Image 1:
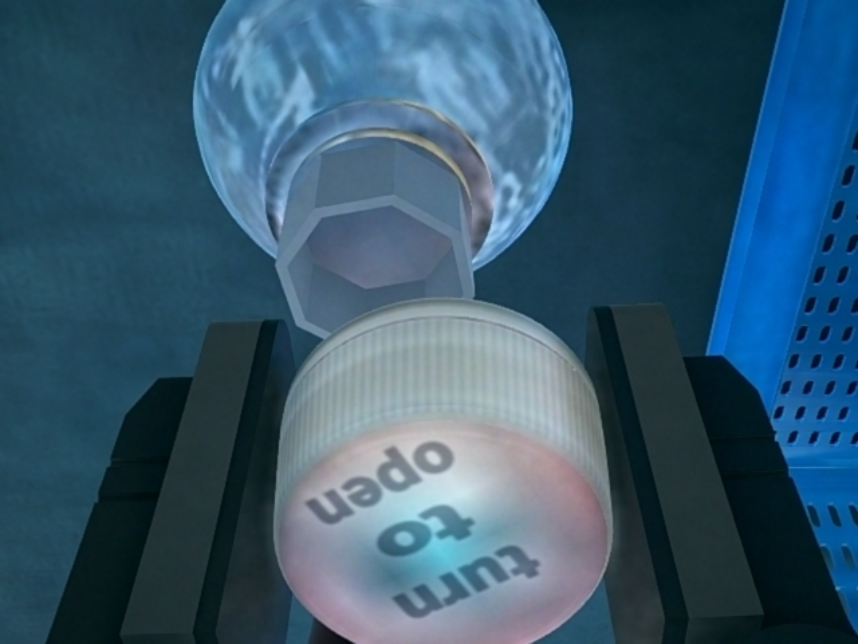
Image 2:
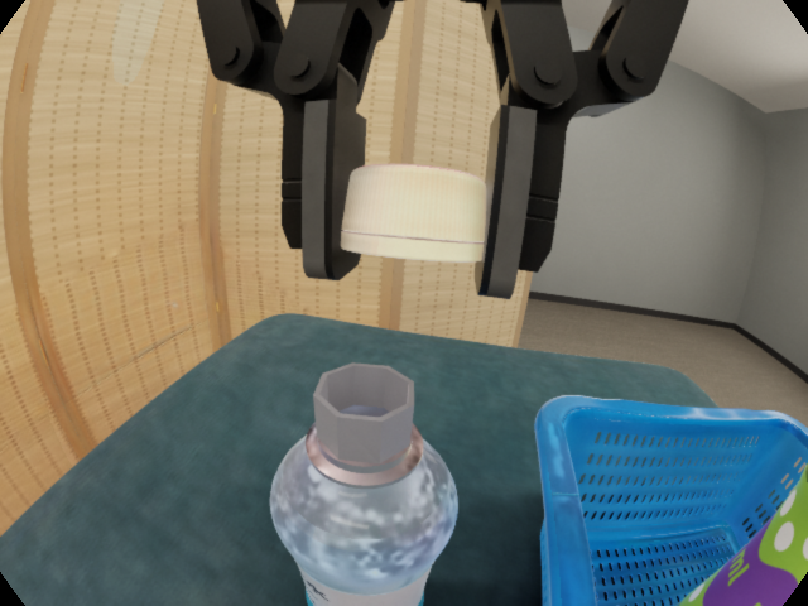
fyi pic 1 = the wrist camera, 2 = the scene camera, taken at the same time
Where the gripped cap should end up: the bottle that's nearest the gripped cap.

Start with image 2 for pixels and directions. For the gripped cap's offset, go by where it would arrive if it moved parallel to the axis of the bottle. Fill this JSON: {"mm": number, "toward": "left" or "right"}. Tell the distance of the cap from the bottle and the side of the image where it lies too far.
{"mm": 9, "toward": "right"}
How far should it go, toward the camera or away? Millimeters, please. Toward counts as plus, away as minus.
+4 mm
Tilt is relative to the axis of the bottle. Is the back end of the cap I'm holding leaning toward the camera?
No.
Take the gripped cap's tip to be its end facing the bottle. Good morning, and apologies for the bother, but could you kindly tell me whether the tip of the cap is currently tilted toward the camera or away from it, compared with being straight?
Toward
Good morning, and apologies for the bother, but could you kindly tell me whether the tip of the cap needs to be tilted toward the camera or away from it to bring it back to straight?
Away
